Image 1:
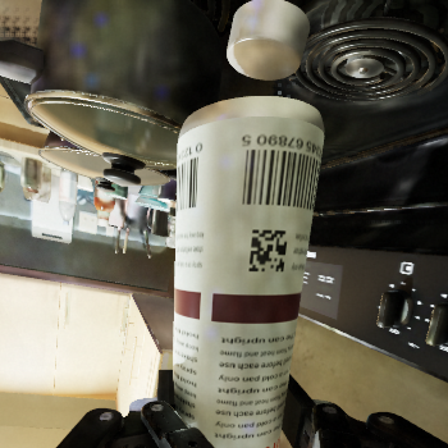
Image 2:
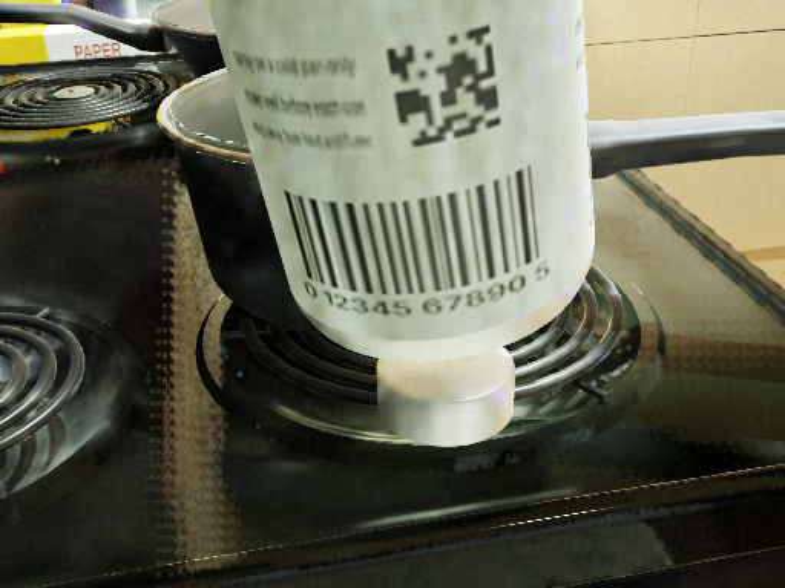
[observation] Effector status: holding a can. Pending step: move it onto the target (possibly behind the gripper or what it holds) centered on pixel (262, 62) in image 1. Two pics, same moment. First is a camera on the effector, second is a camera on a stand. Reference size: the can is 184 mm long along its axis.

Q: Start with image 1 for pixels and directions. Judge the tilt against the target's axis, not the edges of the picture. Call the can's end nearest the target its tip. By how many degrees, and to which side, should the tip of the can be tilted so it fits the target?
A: 10° to the right
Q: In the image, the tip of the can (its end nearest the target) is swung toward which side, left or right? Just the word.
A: left
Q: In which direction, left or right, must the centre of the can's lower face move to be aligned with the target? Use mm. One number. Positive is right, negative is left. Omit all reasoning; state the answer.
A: -1
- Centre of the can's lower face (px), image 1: (249, 126)
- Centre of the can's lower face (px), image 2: (442, 273)
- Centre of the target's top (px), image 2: (445, 362)
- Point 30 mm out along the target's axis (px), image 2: (445, 215)
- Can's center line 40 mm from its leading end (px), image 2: (405, 56)
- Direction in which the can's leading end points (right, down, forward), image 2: [0.17, 0.81, 0.56]
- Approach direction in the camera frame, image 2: [0.03, 0.87, 0.48]
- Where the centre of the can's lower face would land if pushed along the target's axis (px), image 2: (443, 363)
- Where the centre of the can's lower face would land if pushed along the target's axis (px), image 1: (264, 62)
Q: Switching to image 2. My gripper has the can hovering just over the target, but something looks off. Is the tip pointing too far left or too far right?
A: Too far right.
